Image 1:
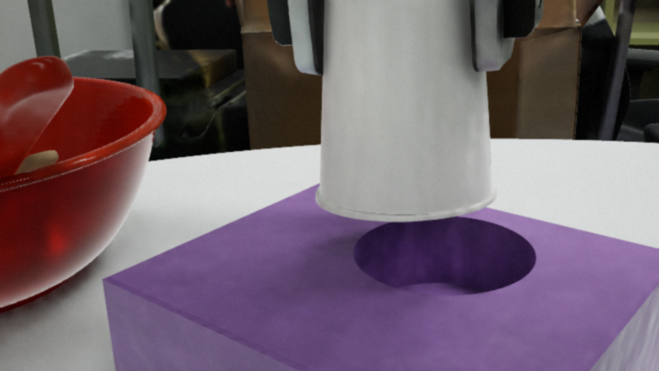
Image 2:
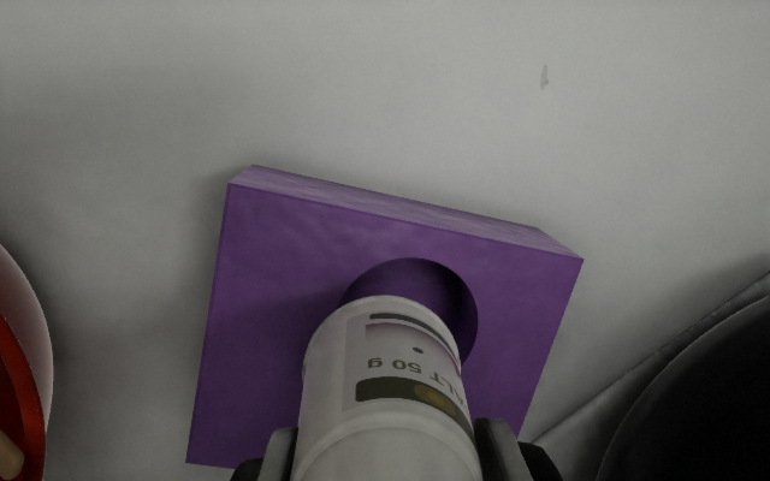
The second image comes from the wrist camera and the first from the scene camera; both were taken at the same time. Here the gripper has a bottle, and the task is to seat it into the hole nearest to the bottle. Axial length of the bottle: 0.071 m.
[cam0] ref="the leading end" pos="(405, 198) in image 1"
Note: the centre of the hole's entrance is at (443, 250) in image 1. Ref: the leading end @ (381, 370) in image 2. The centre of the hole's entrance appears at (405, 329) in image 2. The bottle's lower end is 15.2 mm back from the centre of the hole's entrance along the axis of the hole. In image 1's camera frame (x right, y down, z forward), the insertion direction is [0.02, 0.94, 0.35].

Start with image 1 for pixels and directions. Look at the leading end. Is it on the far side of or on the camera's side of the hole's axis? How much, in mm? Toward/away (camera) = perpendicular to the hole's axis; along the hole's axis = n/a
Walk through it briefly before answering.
Image 1: leading end at (405, 198), hole at (443, 250)
Image 2: leading end at (381, 370), hole at (405, 329)
Let g be the gap along the axis, d the offset away from image 1's camera, and s the offset to the right in image 1
s ≈ -10.0 mm
In image 1 it looks 12.8 mm out along the axis: 0.9 g + 0.43 d + 0.01 s = 12.8
In image 2 it looks 9.6 mm out along the axis: 0.48 g - 0.88 d - 0.05 s = 9.6
Solving: g = 15.3 mm, d = -2.0 mm
=> camera's side, 2.0 mm
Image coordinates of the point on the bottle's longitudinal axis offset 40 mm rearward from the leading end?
(401, 39)
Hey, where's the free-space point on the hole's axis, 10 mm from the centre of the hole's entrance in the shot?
(444, 215)
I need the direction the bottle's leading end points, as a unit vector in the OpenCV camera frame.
[0.05, 0.97, 0.24]
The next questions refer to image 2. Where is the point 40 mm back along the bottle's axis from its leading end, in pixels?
(383, 461)
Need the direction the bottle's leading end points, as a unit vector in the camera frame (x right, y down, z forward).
[-0.02, -0.21, 0.98]
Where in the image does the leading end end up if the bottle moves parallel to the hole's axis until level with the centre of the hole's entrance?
(378, 344)
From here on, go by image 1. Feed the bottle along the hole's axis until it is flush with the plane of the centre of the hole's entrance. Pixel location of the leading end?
(404, 252)
